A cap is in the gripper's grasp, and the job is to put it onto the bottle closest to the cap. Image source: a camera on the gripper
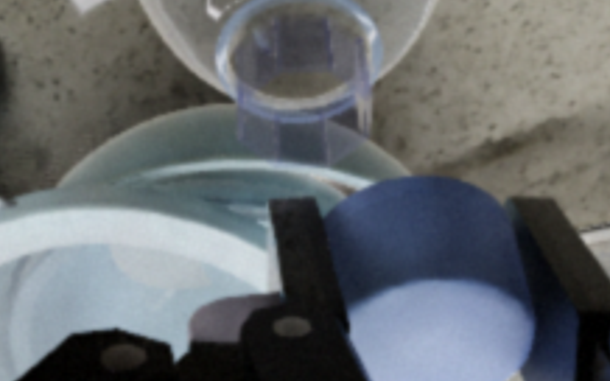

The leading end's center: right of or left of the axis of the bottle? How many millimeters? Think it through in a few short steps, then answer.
Leading end at (411, 246), bottle at (304, 119)
Gap along the axis ≈ 31.5 mm
Pushed straight on, it lands at (387, 111)
Its miss has a component of 83.8 px right
Scale that way ≈ 5.86 px/mm
Offset = 83.8 / 5.86 = 14.3 mm
So: 14.3 mm right

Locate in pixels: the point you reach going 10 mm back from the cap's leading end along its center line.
(421, 298)

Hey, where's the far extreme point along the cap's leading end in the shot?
(417, 310)

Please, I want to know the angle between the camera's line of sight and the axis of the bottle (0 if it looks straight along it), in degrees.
40

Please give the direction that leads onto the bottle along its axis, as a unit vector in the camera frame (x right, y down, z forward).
[-0.01, -0.64, 0.77]

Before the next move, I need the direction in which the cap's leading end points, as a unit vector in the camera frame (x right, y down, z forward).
[-0.01, -0.65, 0.76]

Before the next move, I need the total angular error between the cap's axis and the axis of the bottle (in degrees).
1
